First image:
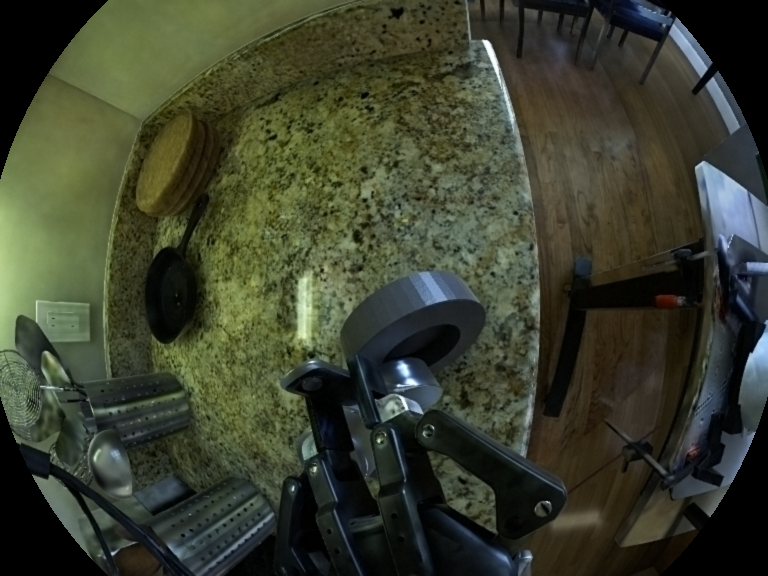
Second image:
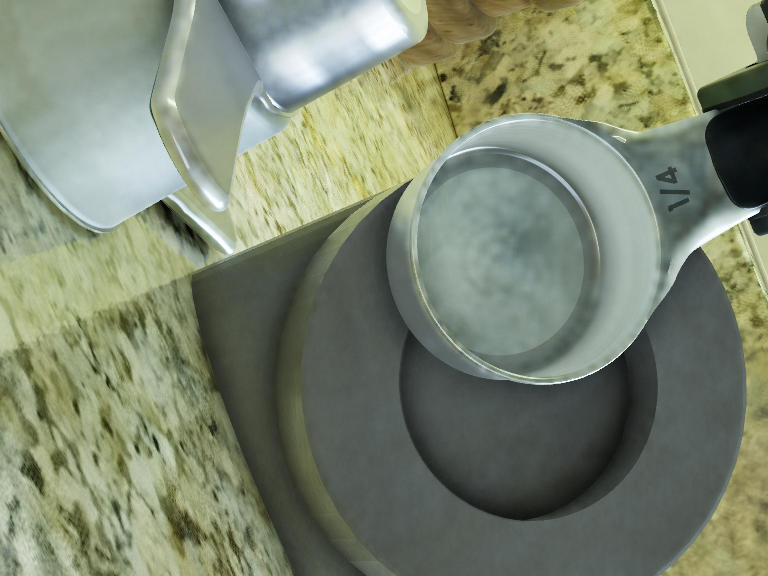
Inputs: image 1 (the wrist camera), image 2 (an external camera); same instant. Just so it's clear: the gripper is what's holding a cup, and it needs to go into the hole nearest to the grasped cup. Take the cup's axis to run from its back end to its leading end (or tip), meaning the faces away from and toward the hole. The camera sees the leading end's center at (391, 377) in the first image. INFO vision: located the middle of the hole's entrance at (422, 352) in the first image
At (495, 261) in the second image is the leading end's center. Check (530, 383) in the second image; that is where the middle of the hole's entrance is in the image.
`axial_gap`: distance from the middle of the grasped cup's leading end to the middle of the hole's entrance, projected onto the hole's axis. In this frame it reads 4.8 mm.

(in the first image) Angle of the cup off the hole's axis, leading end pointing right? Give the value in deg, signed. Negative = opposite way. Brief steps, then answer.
Leading end at (391, 377)
10 mm back along its center line: (396, 389)
If it were straight, that would be at (396, 389)
The difference has a component of 0.1 px left
At about 1.4 px/mm, that's 0.1 / 1.4 = 0.1 mm
Its back end leans asin(0.1 / 10) = 1° that way, so its leading end points right
=> 1
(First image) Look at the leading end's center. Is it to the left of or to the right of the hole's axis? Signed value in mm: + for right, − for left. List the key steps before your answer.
Leading end at (391, 377), hole at (422, 352)
Gap along the axis ≈ 4.8 mm
Pushed straight in, it lands at (389, 372)
Its miss has a component of 38.9 px left
Scale that way ≈ 1.38 px/mm
Offset = 38.9 / 1.38 = 28.2 mm
=> -28.2
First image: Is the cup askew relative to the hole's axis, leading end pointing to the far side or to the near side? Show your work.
Leading end at (391, 377)
10 mm back along its center line: (396, 389)
If it were straight, that would be at (396, 389)
The difference has a component of 0.3 px to the near side
At about 0.47 px/mm, that's 0.3 / 0.47 = 0.6 mm
Its back end leans asin(0.6 / 10) = 3° that way, so its leading end points to the far side
=> far side
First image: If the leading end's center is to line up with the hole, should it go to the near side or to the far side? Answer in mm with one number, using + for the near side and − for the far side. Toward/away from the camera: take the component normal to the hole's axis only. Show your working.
The first image: leading end at (391, 377), hole at (422, 352)
The second image: leading end at (495, 261), hole at (530, 383)
Let g be the gap along the axis, d the offset away from the first image's camera, and s the offset to the right in the first image
s ≈ -28.2 mm
In the first image it looks 6.1 mm out along the axis: 0.91 g + 0.41 d + 0.03 s = 6.1
In the second image it looks -2.9 mm out along the axis: 0.34 g - 0.94 d - 0.06 s = -2.9
Solving: g = 4.7 mm, d = 6.6 mm
=> 6.6
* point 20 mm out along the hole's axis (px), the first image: (434, 375)
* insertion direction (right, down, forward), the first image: [-0.35, -0.68, 0.64]
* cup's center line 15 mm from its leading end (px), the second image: (520, 253)
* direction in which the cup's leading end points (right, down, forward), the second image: [-0.33, 0.11, 0.94]
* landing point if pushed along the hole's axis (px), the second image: (489, 263)
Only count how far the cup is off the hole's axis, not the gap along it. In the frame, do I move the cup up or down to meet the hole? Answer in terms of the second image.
down
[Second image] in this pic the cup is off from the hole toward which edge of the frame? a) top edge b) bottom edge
a
